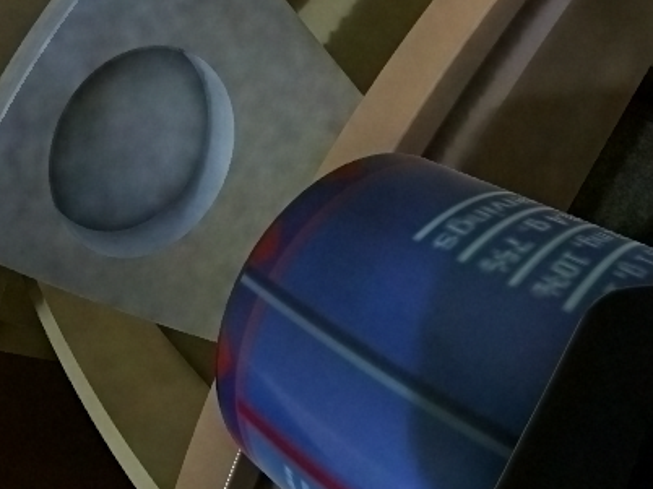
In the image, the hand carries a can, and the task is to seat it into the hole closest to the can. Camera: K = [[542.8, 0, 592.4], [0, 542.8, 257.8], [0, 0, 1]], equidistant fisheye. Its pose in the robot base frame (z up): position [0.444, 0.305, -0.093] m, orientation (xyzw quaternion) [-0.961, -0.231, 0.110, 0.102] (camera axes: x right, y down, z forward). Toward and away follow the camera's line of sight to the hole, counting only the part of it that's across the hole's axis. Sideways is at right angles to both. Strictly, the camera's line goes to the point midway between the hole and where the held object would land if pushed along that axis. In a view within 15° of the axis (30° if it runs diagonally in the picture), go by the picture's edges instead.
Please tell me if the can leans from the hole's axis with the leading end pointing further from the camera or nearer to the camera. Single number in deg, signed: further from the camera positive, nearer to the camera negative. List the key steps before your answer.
Leading end at (359, 322)
30 mm back along its center line: (472, 390)
If it were straight, that would be at (471, 397)
The difference has a component of 2.4 px nearer to the camera
At about 1.77 px/mm, that's 2.4 / 1.77 = 1.4 mm
Its back end leans asin(1.4 / 30) = 3° that way, so its leading end points further from the camera
=> 3

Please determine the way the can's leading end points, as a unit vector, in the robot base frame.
[-1.00, -0.05, -0.04]

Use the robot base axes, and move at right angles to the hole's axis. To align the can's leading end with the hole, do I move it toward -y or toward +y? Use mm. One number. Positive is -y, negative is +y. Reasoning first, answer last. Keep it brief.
Move toward the bottom of the picture ≈ 0.8 mm, along [0.00, -0.98, 0.20]
Move further from the camera ≈ -0.2 mm, along [0.00, -0.20, -0.98]
y: 0.8 × -0.98 + -0.2 × -0.2 = -0.7 mm
=> 0.7

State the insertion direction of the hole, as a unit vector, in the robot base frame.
[-1.00, 0.00, 0.00]

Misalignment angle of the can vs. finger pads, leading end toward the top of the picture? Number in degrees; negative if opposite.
-1

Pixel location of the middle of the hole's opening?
(147, 156)

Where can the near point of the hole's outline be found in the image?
(76, 89)

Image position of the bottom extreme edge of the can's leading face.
(276, 468)

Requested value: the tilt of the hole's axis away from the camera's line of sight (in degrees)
29°

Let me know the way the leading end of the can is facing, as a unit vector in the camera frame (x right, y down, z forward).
[-0.88, -0.37, 0.29]

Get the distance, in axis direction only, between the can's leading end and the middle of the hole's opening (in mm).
112.8 mm

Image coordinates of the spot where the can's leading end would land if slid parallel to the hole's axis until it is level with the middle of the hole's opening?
(148, 154)

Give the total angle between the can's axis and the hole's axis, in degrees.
3°
